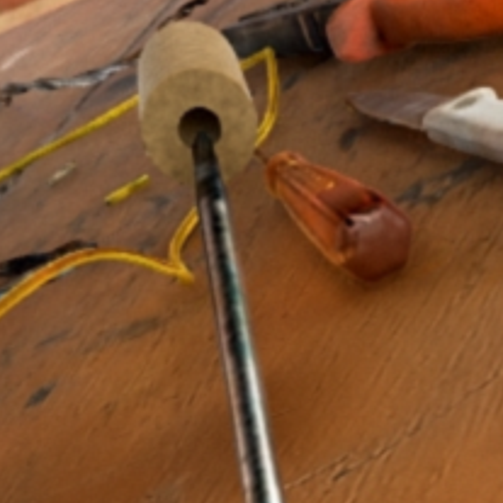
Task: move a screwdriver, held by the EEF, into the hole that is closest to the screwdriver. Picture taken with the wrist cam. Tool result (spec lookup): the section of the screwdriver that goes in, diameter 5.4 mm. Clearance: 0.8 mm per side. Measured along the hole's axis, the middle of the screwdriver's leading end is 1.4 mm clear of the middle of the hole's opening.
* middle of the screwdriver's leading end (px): [201, 132]
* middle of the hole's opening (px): [200, 129]
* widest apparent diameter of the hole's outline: 45 px
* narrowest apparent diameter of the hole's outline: 43 px
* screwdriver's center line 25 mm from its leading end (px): [219, 236]
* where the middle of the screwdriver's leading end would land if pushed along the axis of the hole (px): [201, 130]
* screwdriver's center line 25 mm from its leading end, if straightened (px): [210, 176]
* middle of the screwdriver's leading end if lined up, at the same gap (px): [200, 131]
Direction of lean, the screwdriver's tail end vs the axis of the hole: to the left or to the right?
right
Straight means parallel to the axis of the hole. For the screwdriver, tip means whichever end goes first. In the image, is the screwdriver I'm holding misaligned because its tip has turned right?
No
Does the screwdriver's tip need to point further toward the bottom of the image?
Yes
